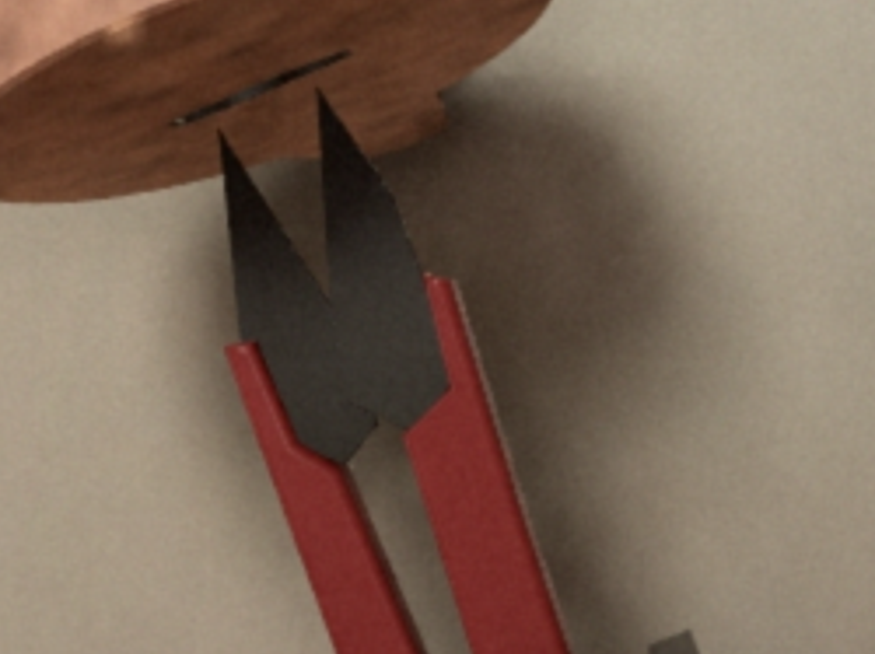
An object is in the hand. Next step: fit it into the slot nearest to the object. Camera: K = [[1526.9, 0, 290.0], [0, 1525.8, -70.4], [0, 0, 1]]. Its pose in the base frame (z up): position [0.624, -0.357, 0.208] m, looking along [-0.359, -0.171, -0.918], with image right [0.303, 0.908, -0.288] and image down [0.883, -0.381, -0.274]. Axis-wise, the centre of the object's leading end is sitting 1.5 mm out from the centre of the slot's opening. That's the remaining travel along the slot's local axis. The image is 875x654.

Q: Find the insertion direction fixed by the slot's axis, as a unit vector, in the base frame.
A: [-1.00, 0.00, 0.00]
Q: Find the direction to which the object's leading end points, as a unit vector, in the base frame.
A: [-1.00, -0.01, 0.02]
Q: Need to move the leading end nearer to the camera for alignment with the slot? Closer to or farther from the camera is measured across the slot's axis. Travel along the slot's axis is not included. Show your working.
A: Leading end at x=267, y=107, slot at x=259, y=89
Gap along the axis ≈ 1.5 mm
Pushed straight in, it lands at x=263, y=94
Its miss has a component of 6.5 px further from the camera
Scale that way ≈ 2.51 px/mm
Offset = 6.5 / 2.51 = 2.6 mm
Answer: yes
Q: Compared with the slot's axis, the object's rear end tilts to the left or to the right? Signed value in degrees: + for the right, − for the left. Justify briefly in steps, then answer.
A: Leading end at x=267, y=107
50 mm back along its center line: x=429, y=583
If it were straight, that would be at x=422, y=586
The difference has a component of 7.7 px to the right
At about 10.35 px/mm, that's 7.7 / 10.35 = 0.7 mm
Its rear end leans asin(0.7 / 50) = 1° that way, so its leading end points to the left
Answer: +1
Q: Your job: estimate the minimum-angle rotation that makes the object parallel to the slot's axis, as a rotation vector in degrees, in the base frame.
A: [0, -1, -1]
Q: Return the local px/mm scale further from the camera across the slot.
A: 2.5
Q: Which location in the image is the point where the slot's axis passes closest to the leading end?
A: x=263, y=102
